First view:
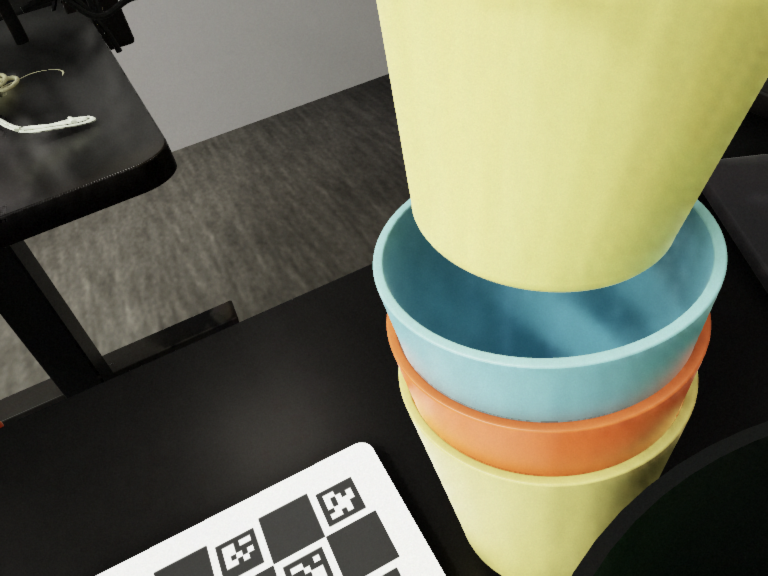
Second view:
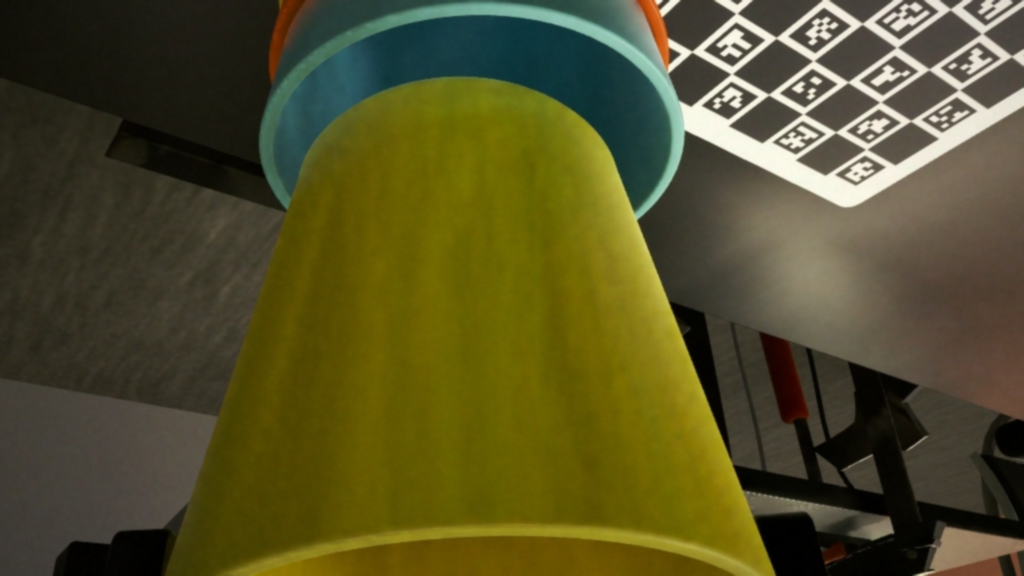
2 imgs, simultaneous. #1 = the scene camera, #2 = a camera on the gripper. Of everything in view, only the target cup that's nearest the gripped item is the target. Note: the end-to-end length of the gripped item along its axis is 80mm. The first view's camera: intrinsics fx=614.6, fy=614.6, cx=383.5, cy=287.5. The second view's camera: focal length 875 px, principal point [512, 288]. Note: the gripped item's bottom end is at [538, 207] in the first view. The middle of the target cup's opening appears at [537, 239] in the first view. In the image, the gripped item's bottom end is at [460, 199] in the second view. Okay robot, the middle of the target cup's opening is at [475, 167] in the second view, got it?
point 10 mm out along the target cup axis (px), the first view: [537, 203]
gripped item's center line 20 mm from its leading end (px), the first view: [552, 129]
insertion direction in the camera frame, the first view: [0.17, 0.75, 0.64]
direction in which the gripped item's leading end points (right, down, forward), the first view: [0.04, 0.71, 0.70]
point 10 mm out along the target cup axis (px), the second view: [477, 210]
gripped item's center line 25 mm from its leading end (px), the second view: [463, 307]
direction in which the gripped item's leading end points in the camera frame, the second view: [-0.06, -0.78, 0.62]
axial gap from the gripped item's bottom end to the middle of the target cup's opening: 6.8 mm
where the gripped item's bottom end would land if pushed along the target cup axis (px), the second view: [459, 170]
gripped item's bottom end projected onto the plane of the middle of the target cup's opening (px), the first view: [539, 231]
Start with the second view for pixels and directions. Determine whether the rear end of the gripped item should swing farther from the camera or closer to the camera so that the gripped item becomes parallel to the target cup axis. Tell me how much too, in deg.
8 degrees farther
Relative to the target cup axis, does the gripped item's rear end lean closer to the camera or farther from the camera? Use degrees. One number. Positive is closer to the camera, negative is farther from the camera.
8
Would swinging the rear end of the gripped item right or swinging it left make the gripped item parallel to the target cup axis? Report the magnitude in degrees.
0 degrees
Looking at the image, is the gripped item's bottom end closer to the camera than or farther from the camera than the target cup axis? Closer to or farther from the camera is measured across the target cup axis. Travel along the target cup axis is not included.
farther
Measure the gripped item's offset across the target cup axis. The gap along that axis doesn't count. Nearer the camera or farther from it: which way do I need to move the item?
Nearer the camera.
